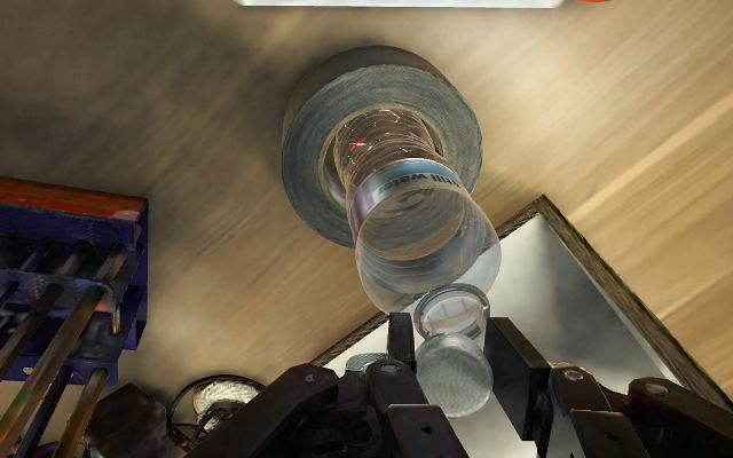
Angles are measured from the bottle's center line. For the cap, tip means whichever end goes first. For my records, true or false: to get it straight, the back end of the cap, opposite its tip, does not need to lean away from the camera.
False
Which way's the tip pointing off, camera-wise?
Away from the camera.
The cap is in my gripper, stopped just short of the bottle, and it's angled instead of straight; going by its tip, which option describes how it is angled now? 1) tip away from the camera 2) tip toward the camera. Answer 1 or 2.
1
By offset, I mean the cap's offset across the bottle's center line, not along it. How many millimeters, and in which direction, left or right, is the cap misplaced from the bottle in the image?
7.9 mm, left
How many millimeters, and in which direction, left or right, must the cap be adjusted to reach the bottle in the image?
7.9 mm, right
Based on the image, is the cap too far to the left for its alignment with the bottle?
Yes
